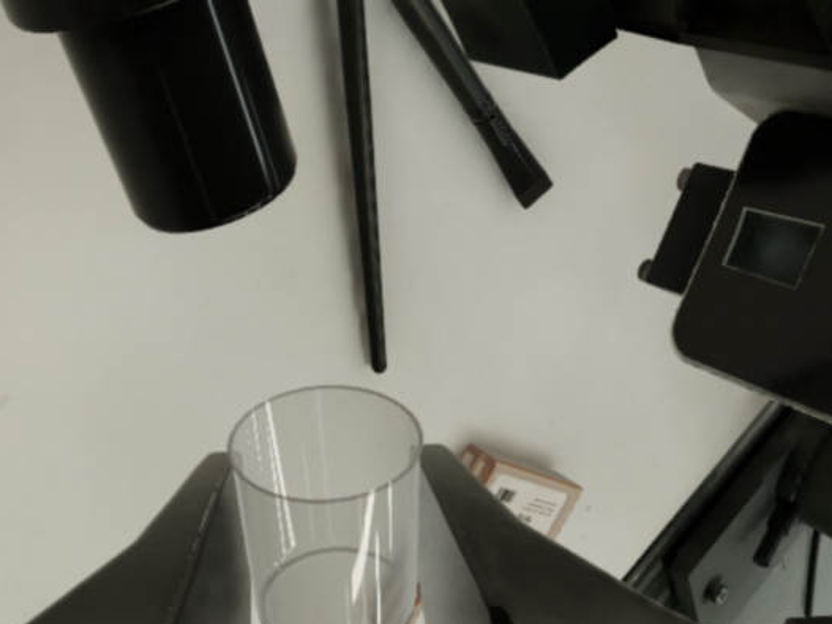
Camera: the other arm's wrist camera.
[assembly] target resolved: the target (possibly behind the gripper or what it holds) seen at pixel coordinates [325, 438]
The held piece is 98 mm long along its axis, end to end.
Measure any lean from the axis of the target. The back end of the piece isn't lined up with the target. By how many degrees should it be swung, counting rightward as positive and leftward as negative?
+13°
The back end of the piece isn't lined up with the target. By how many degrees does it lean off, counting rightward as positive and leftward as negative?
-13°
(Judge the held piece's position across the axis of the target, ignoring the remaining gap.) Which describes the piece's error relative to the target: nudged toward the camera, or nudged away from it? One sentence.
It's nudged toward the camera.
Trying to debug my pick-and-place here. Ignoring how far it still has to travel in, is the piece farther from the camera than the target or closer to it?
Closer
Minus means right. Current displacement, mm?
9 mm
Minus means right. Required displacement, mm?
-9 mm
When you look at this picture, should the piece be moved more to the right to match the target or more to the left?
right
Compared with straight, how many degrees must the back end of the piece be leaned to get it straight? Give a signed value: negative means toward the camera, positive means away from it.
+3°
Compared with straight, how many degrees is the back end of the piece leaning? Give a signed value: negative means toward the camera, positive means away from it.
-3°
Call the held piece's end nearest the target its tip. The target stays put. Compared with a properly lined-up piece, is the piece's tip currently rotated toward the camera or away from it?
The tip is rotated 3° away from the camera.
